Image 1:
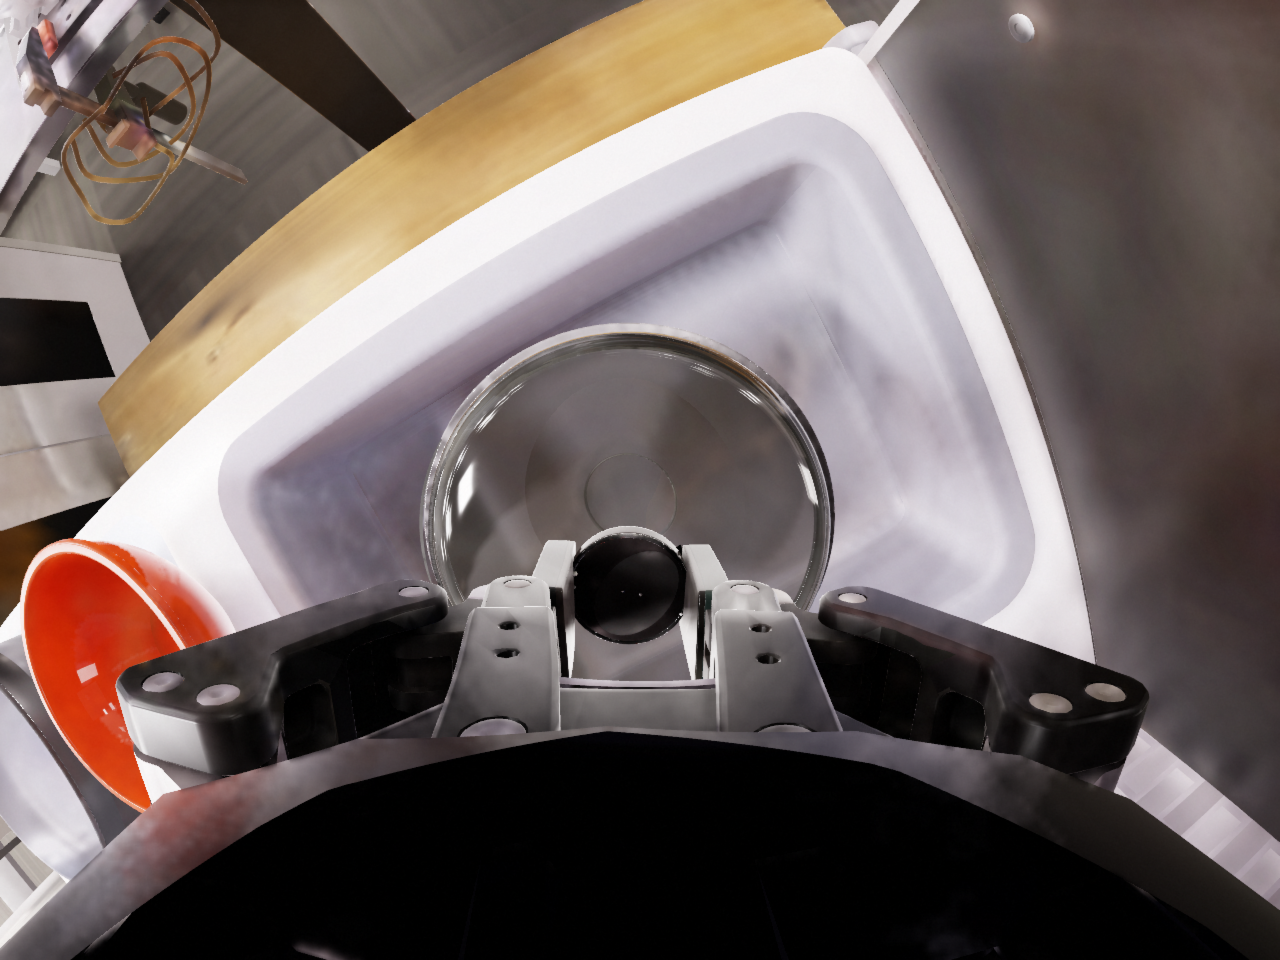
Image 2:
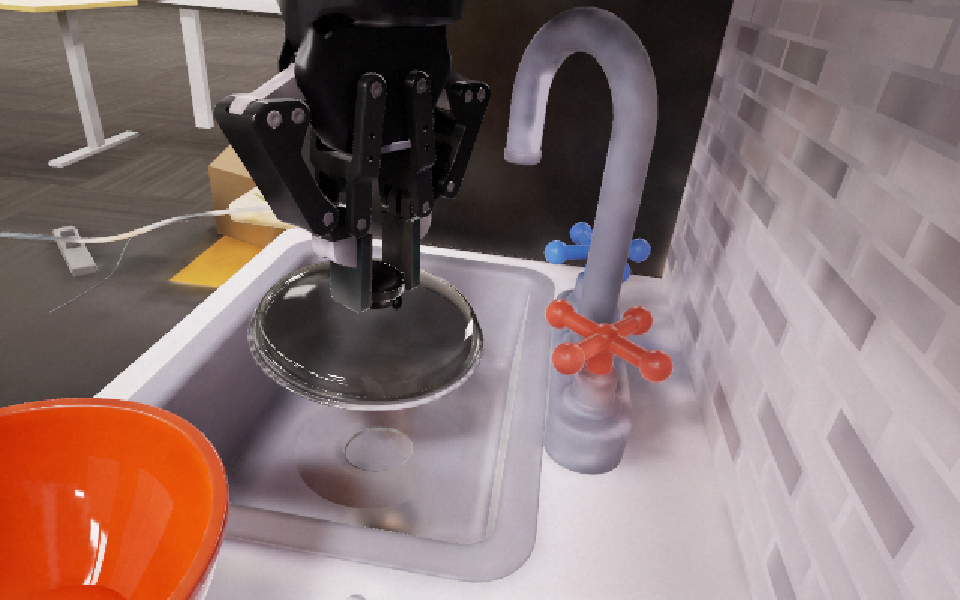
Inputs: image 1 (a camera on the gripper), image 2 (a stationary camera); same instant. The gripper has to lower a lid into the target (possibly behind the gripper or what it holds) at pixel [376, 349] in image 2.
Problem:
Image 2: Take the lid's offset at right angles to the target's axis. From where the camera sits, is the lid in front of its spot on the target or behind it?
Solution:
behind
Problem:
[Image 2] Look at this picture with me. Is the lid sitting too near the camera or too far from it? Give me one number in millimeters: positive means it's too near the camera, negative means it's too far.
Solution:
-1.3 mm
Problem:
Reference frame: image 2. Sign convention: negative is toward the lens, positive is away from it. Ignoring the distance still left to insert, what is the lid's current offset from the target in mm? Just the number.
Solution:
1.3
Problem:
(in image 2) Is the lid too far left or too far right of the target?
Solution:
left
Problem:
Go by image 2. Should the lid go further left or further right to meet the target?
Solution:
right
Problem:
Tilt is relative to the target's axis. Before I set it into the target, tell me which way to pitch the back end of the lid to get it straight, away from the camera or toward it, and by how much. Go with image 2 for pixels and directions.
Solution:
Away from the camera by 5°
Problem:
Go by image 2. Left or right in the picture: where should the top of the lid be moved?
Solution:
Left
